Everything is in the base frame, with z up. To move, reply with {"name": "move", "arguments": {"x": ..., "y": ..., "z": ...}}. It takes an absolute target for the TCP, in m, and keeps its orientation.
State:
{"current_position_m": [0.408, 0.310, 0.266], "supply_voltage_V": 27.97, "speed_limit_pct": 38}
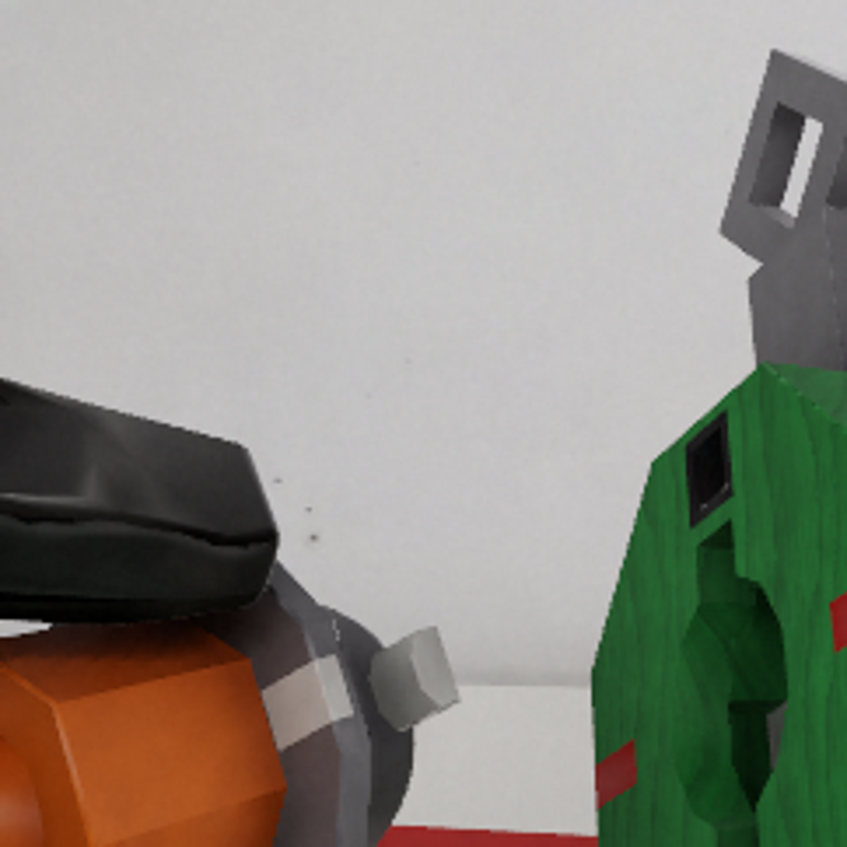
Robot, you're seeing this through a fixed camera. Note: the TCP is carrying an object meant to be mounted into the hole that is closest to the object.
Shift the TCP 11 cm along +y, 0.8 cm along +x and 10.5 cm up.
{"name": "move", "arguments": {"x": 0.416, "y": 0.420, "z": 0.371}}
